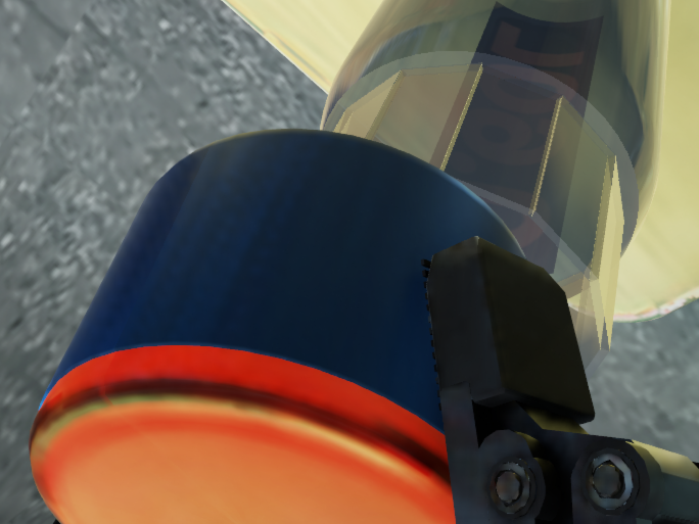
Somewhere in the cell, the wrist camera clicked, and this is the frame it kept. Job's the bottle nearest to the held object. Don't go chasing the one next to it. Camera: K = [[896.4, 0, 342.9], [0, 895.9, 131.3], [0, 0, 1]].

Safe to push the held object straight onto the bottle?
Not yet. Tilt the held object's back end 7 degrees left and 3 degrees toward the camera, pivoting on its leading end. Shift the held object 16 mm right and 4 mm away from the camera. Then push it straight on.
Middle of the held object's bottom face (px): (331, 285)
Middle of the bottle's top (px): (429, 309)
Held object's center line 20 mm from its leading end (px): (299, 393)
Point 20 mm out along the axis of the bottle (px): (396, 405)
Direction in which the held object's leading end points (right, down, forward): [0.22, -0.62, 0.75]
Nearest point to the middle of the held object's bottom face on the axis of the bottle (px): (418, 341)
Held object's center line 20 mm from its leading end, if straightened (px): (285, 383)
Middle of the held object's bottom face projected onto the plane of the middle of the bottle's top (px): (346, 254)
